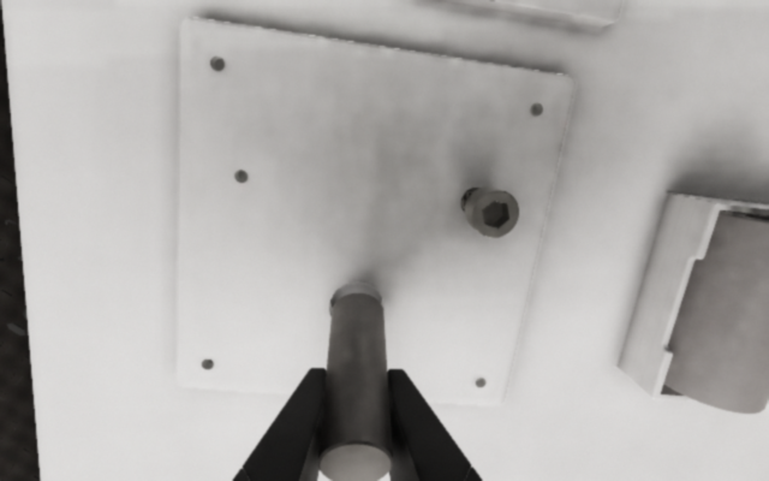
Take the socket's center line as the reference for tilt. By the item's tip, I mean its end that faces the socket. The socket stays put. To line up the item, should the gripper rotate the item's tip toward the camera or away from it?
Rotate the tip 17° away from the camera.
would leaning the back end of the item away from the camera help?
no
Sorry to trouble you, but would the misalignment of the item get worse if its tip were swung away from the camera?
No
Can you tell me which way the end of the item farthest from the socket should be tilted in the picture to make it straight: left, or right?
Right
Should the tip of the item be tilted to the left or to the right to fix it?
The tip should be tilted to the left.
